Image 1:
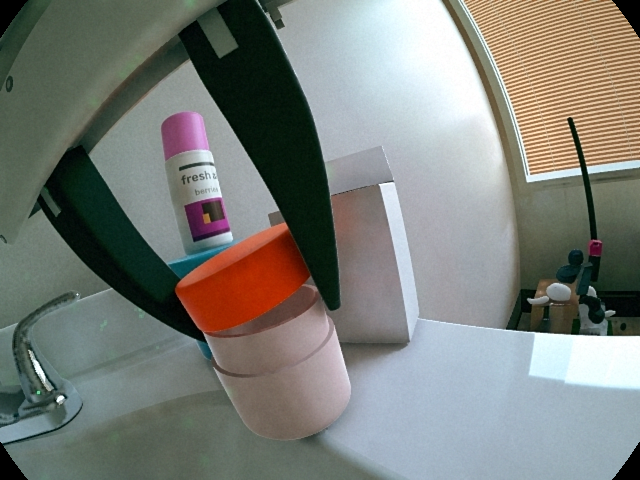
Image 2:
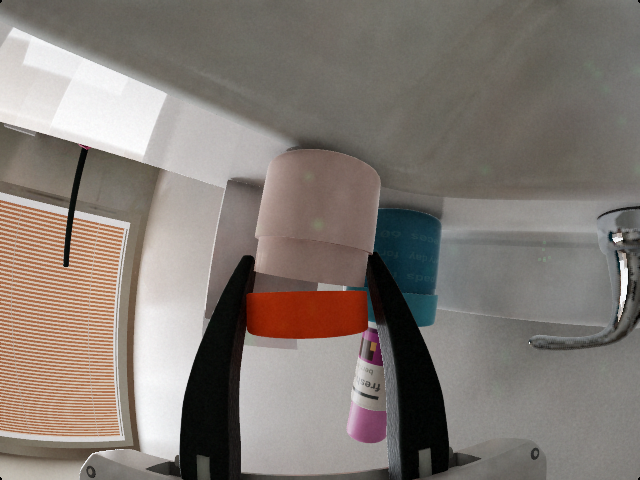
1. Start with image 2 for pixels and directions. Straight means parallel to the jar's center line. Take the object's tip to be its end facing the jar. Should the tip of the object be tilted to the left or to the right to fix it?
The tip should be tilted to the right.
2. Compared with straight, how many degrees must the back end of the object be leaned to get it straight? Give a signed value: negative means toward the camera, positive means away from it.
+7.3°
